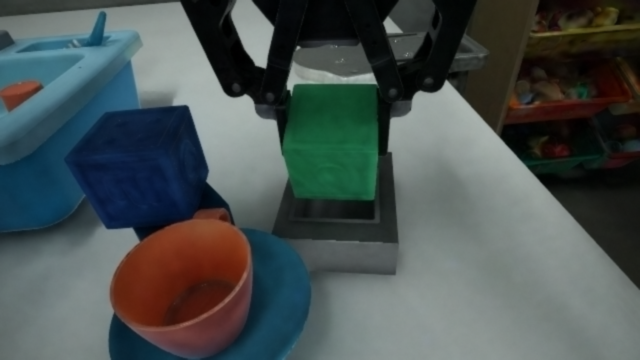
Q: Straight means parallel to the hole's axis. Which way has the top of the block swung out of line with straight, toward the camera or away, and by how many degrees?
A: Toward the camera, 19°
